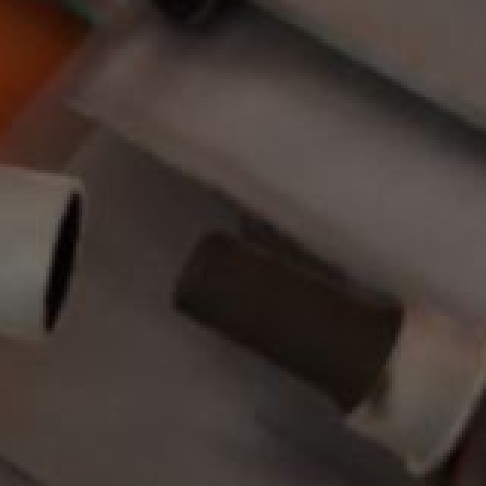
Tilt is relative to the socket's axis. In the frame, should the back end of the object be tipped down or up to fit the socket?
up

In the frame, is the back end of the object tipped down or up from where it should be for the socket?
down

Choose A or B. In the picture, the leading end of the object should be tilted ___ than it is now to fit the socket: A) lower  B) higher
A

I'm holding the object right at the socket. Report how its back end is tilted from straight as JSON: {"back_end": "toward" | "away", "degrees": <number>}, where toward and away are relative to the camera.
{"back_end": "away", "degrees": 19}

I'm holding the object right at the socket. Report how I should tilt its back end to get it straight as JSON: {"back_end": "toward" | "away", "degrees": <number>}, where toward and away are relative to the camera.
{"back_end": "toward", "degrees": 19}

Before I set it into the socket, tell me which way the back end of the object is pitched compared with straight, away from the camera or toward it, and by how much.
Away from the camera by 19°

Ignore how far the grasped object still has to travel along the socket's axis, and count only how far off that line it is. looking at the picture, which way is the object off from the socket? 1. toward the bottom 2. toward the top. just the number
2

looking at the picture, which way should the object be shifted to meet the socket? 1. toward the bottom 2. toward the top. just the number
1

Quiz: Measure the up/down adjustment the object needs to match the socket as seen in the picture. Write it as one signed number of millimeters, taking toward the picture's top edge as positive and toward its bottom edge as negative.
-2 mm
